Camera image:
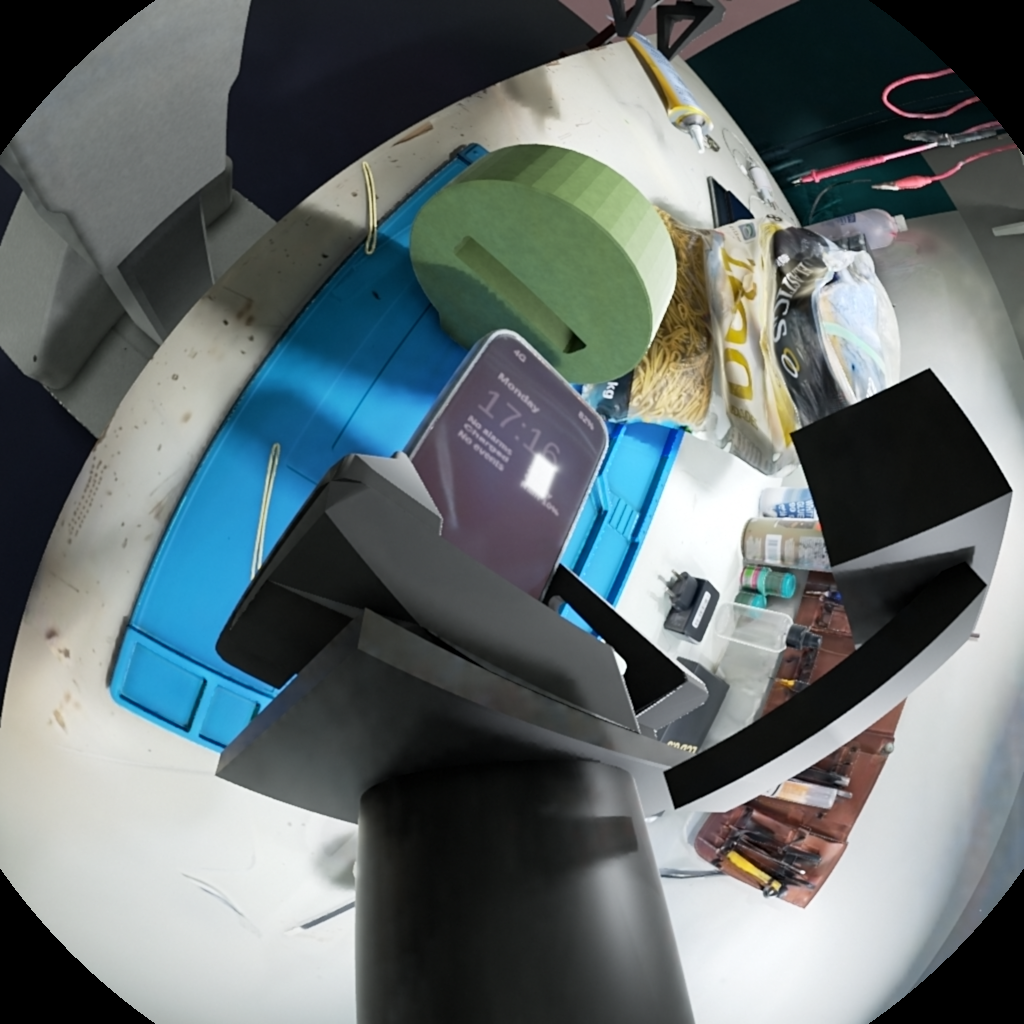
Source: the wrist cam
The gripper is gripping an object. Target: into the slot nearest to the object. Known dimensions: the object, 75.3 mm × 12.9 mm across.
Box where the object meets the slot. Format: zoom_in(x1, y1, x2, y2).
zoom_in(320, 100, 890, 670)
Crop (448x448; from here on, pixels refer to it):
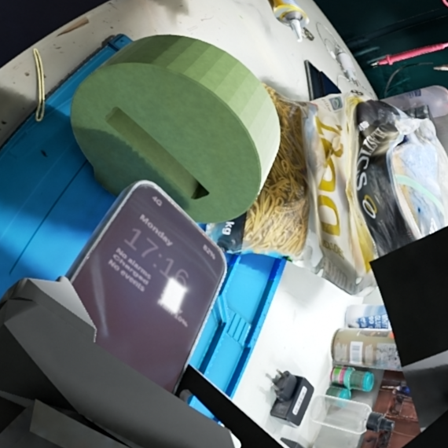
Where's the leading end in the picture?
[184, 220]
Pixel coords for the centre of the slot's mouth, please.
[158, 155]
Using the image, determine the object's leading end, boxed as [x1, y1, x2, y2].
[139, 178, 226, 256]
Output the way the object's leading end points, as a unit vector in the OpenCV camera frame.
[0.42, -0.84, 0.35]
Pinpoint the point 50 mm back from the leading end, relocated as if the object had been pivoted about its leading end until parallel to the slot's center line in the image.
[143, 293]
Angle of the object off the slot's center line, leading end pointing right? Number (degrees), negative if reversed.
0
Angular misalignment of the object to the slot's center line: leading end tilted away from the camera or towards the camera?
away
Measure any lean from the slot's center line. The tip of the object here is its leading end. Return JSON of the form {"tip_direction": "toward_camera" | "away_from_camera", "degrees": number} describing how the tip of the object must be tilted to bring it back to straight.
{"tip_direction": "toward_camera", "degrees": 7}
